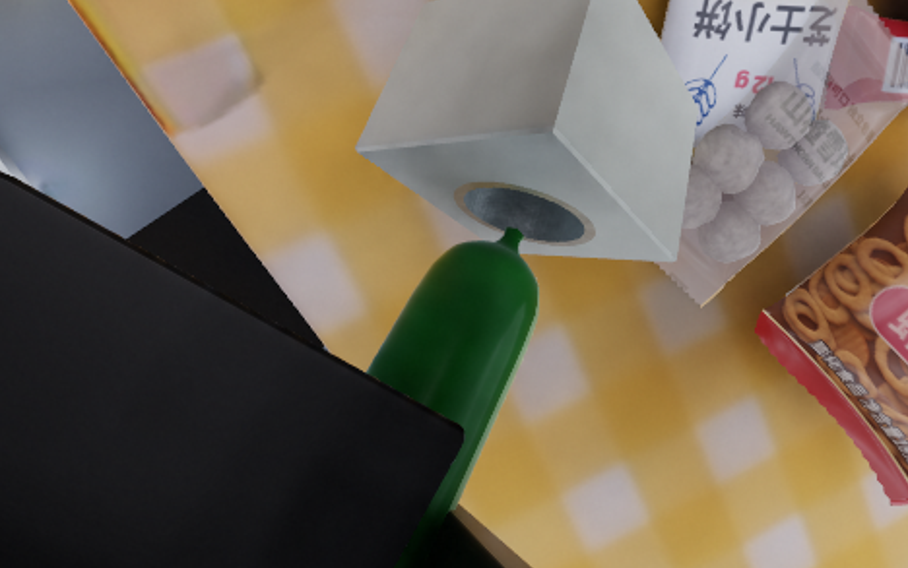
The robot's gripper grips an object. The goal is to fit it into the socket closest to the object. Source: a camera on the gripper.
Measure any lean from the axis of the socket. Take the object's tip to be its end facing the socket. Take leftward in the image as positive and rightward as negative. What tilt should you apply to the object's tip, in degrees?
10°

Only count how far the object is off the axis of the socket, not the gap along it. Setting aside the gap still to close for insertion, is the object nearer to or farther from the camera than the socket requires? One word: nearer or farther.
farther
